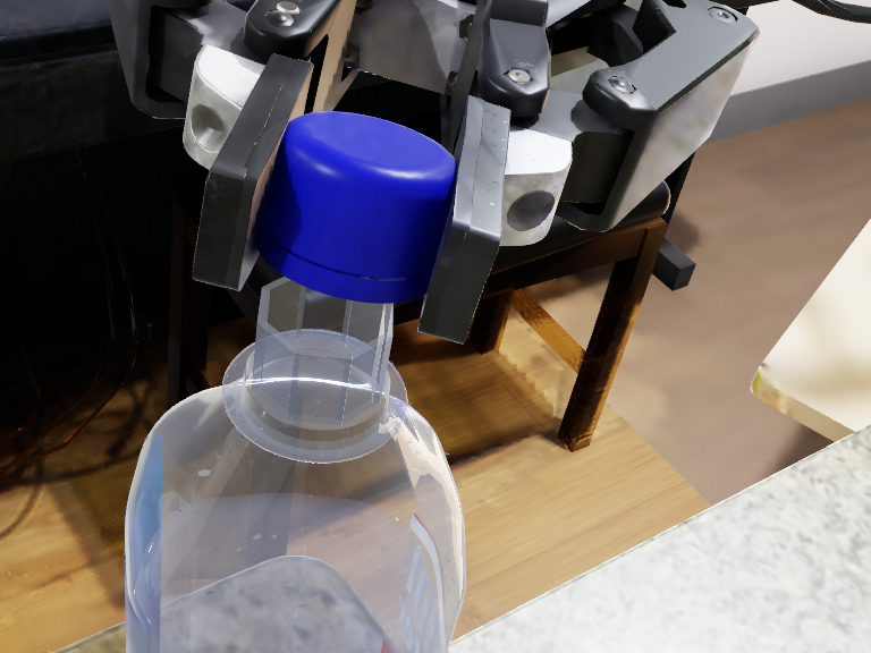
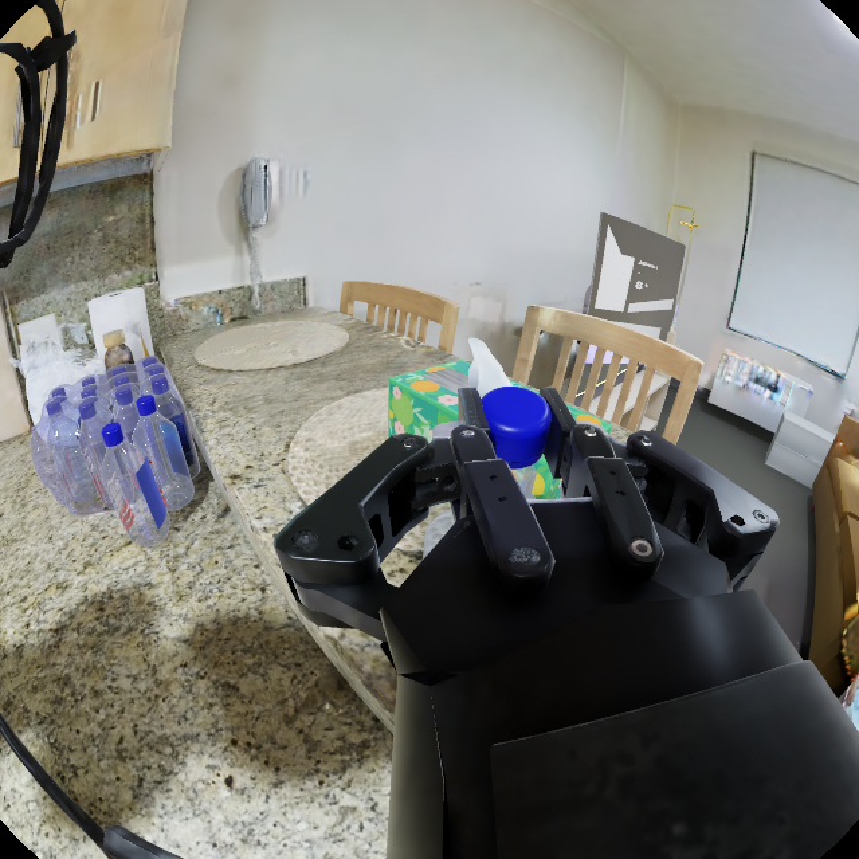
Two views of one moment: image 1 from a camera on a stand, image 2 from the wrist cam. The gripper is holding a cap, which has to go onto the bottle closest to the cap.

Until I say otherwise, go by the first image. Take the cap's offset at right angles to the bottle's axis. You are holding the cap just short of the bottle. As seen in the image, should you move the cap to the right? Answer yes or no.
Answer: No
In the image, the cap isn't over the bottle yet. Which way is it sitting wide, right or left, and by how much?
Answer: Right, 1.8 mm
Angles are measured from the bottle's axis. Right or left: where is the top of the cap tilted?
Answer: right
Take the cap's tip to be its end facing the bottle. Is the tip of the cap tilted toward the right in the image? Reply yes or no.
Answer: no
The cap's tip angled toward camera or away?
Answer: toward
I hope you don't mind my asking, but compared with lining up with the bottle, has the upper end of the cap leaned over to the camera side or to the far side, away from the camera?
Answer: Far side
